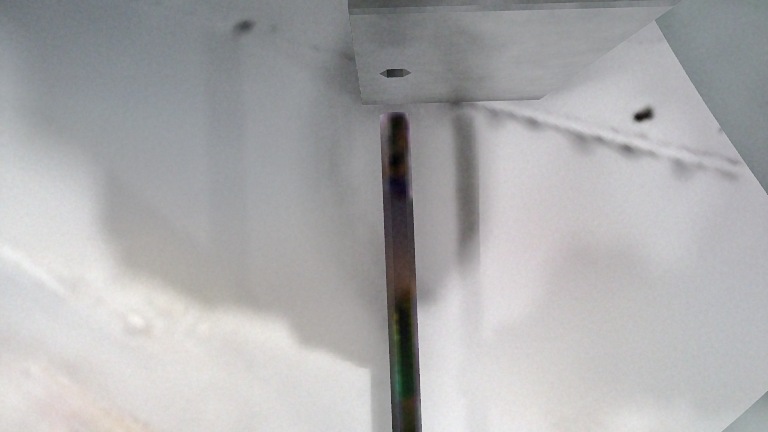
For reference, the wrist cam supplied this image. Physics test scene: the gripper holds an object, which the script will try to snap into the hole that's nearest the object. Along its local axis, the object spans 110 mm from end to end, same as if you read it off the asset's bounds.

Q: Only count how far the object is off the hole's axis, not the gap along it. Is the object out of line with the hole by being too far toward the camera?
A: Yes
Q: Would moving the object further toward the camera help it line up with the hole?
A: No
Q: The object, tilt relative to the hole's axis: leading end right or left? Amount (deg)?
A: 0.4 degrees left
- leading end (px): [394, 114]
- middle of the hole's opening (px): [395, 73]
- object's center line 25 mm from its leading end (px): [399, 252]
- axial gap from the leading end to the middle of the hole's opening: 0.008 m
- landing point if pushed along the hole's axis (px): [393, 68]
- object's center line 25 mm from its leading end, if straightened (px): [398, 252]
